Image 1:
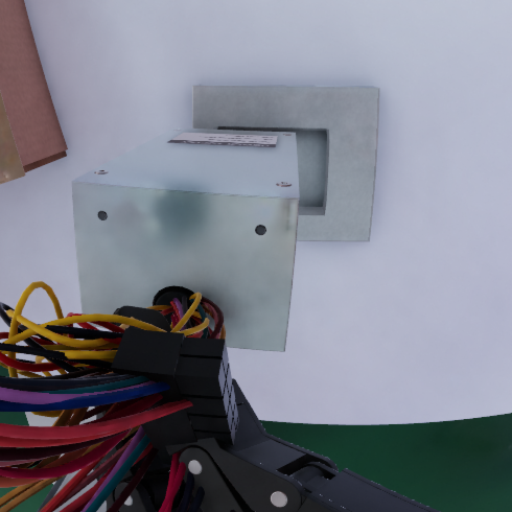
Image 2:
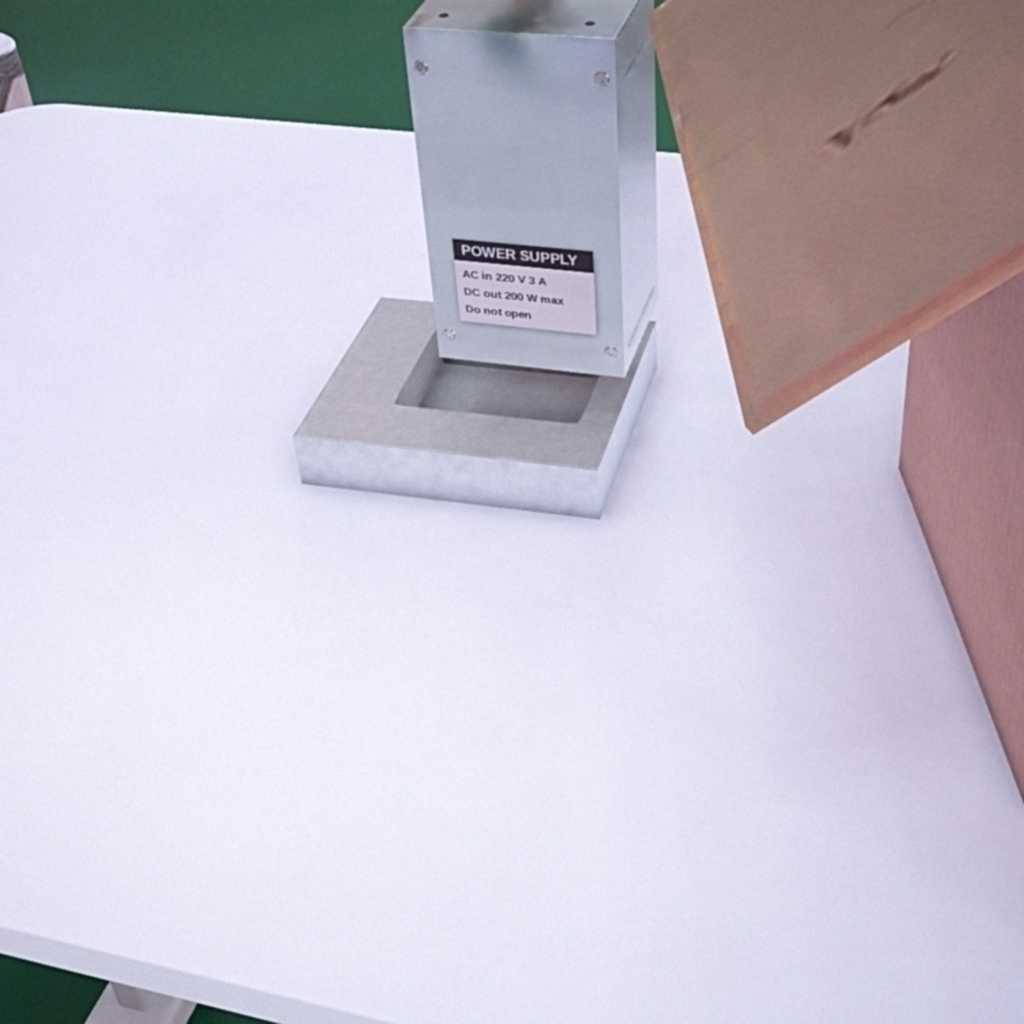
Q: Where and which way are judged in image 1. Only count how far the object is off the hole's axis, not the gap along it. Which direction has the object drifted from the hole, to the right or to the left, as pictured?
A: It has drifted to the left.
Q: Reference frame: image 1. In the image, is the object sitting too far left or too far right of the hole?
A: Left
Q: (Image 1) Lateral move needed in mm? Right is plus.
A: 24.4 mm
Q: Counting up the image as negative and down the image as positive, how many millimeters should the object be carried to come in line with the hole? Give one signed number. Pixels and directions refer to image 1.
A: +3.2 mm
